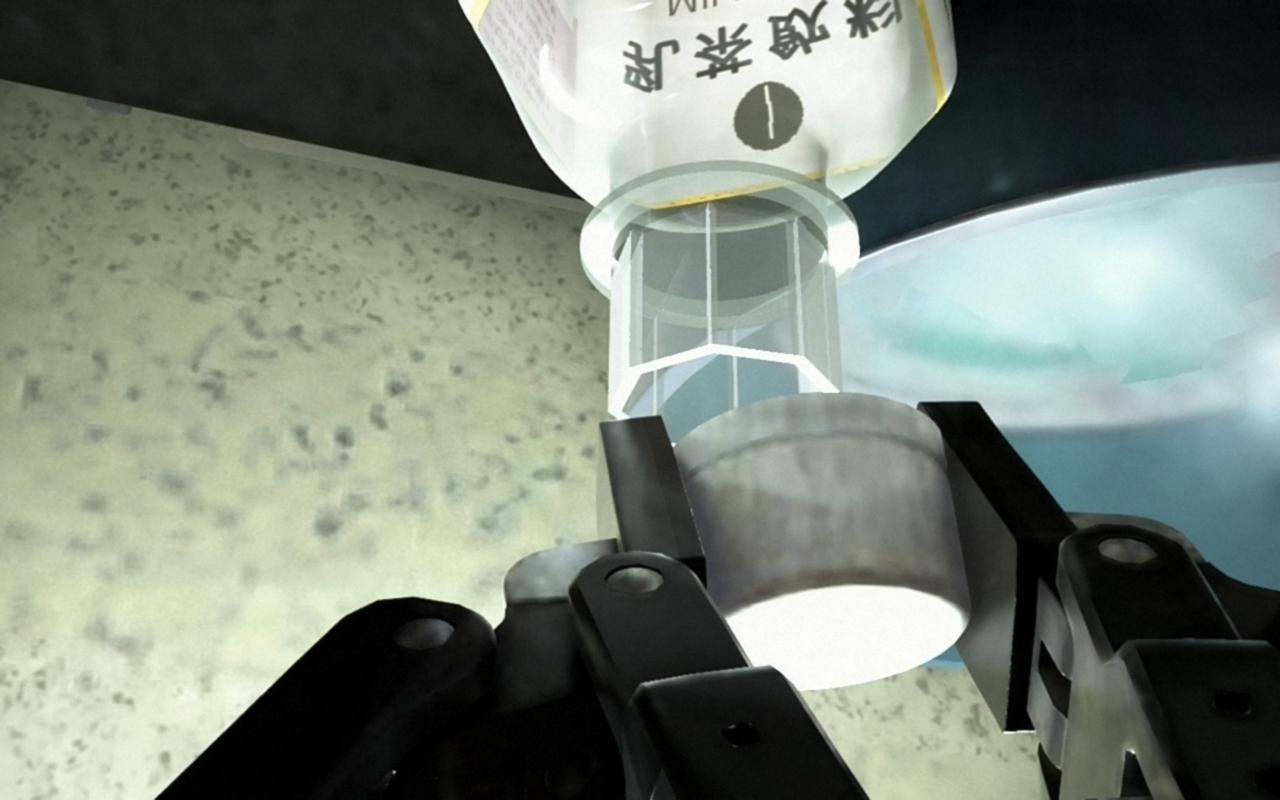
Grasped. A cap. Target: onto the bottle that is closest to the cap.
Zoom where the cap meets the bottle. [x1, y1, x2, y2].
[460, 190, 1070, 800]
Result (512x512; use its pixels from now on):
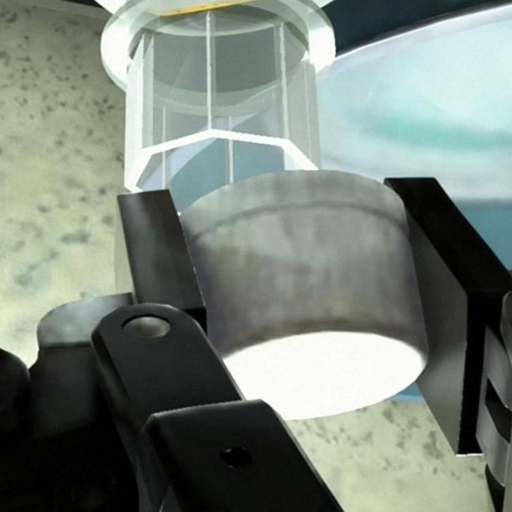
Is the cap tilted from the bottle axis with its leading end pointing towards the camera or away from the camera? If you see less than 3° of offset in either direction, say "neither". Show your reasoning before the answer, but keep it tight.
If it were straight, the cap would be seen about 64° from end-on
It's seen about 64° from end-on
Its tail end leans 64 - 64 = 0°
Final answer: neither
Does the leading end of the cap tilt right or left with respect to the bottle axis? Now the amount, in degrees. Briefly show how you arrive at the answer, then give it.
Leading end at x=285, y=225
20 mm back along its center line: x=306, y=366
If it were straight, that would be at x=293, y=367
The difference has a component of 13.4 px right
At about 7.94 px/mm, that's 13.4 / 7.94 = 1.7 mm
Its tail end leans asin(1.7 / 20) = 5° that way, so its leading end points left
Final answer: Left, 5°
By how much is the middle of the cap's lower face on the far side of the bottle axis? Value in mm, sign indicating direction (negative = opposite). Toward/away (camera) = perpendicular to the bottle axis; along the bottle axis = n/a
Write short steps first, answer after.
Leading end at x=285, y=225, bottle at x=222, y=180
Gap along the axis ≈ 5.6 mm
Pushed straight on, it lands at x=284, y=189
Its miss has a component of 10.7 px away from the camera
Scale that way ≈ 3.49 px/mm
Offset = 10.7 / 3.49 = 3.1 mm
Final answer: 3.1
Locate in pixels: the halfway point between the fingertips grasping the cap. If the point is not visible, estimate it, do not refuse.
x=274, y=248
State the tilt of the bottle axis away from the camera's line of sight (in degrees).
61°
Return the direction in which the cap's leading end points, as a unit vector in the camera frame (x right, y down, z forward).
[-0.08, -0.87, 0.49]
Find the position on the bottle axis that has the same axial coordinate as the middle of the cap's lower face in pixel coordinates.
x=223, y=217
